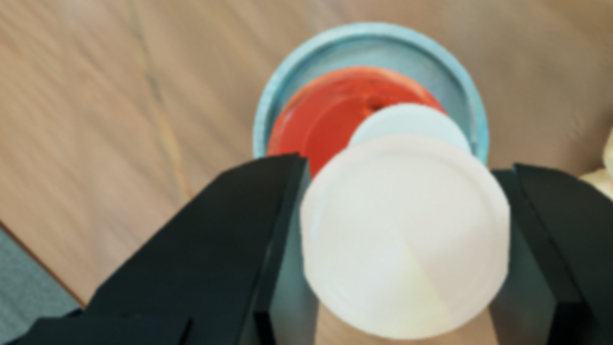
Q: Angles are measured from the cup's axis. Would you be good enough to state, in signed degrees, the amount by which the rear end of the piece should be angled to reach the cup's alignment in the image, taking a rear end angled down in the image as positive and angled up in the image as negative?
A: -9°
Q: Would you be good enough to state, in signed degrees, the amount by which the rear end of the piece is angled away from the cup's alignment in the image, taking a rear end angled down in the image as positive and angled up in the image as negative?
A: +9°
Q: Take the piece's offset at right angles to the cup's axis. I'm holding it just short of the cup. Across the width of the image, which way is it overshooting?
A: To the right.
